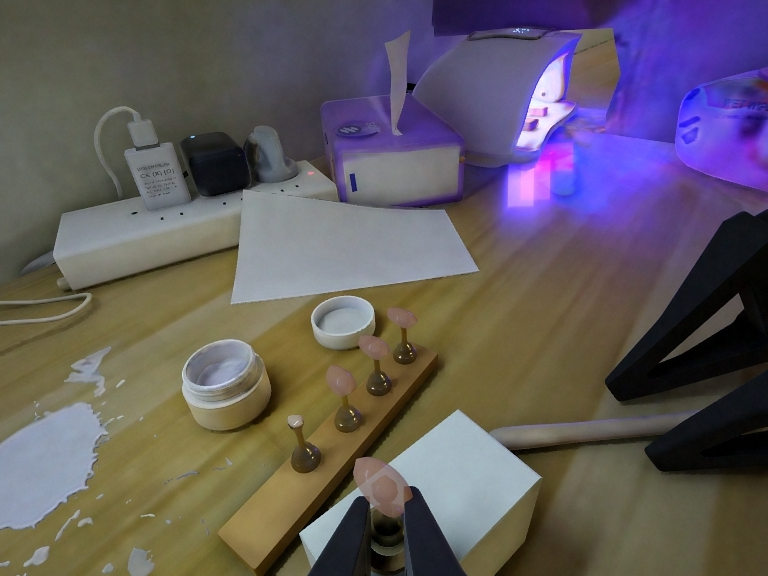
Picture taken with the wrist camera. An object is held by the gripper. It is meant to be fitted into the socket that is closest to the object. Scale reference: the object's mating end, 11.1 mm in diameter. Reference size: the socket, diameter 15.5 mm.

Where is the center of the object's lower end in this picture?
[388, 530]
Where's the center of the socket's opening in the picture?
[387, 537]
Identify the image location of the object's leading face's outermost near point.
[391, 556]
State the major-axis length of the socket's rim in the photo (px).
65 px
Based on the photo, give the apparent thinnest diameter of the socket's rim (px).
61 px
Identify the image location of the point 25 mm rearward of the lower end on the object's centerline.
[384, 484]
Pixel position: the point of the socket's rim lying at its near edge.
[391, 571]
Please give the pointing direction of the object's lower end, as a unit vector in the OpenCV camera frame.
[0.04, 0.76, 0.65]
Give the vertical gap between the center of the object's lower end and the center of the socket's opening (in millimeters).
4 mm
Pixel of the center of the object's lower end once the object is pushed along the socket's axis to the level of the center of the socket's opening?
[389, 538]
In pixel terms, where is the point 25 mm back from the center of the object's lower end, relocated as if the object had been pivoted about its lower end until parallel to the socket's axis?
[382, 474]
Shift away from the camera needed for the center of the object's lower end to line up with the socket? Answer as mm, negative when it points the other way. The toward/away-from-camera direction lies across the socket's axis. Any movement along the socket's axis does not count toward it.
0
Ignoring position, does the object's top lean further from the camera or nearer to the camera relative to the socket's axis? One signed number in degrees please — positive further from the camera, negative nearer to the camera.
-5
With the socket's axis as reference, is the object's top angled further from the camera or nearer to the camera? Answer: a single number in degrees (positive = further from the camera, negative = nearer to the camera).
-5
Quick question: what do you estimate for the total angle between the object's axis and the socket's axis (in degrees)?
5°
